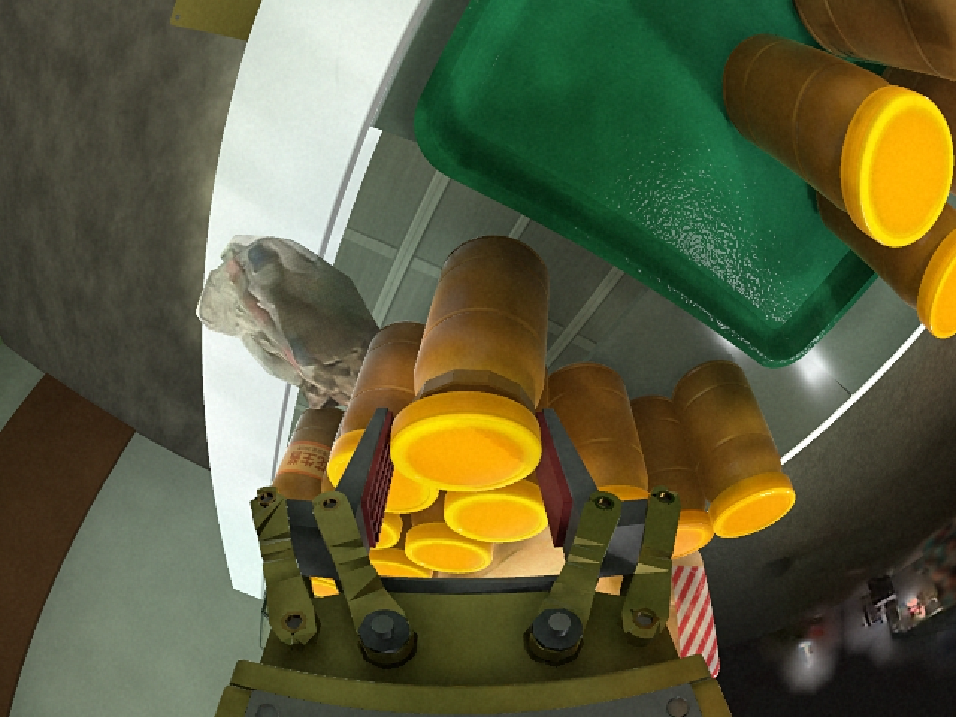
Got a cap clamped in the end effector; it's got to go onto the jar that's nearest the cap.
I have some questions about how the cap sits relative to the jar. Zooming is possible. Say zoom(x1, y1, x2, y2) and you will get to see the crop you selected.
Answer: zoom(360, 330, 590, 560)
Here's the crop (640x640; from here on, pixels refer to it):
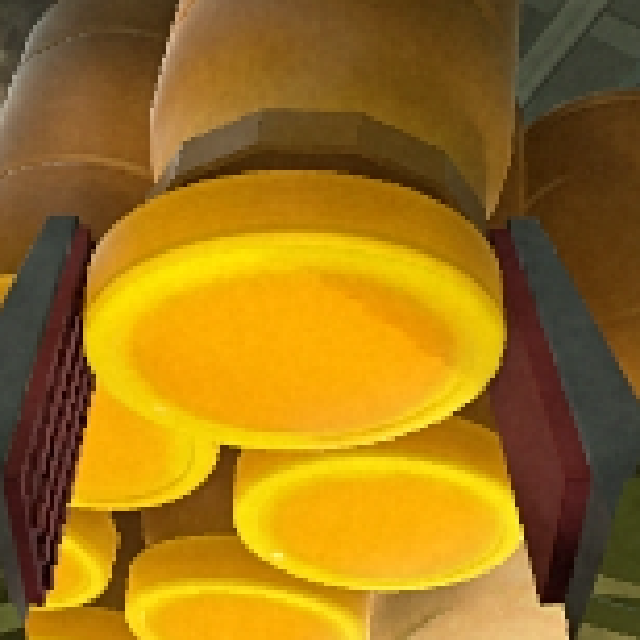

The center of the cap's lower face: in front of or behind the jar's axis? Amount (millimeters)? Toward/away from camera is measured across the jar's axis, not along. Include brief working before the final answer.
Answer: Leading end at (294, 299), jar at (312, 269)
Gap along the axis ≈ 7.6 mm
Pushed straight on, it lands at (298, 259)
Its miss has a component of 8.8 px toward the viewer
Scale that way ≈ 4.4 px/mm
Offset = 8.8 / 4.4 = 2.0 mm
Final answer: 2.0 mm in front

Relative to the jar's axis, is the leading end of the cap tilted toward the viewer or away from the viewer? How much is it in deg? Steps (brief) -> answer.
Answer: If it were straight, the cap would be seen about 51° from end-on
It's seen about 58° from end-on
Its rear end leans 58 - 51 = 7° away from the viewer, so its leading end points toward the viewer
Final answer: 7° toward

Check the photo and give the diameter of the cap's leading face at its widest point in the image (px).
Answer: 413

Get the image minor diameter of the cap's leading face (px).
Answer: 223

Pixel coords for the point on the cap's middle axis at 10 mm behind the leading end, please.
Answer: (294, 359)

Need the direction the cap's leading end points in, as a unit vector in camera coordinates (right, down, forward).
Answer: [-0.02, -0.73, 0.69]

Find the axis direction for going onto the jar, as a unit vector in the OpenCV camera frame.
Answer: [0.06, -0.64, 0.77]

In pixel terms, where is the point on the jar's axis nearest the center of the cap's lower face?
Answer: (308, 309)
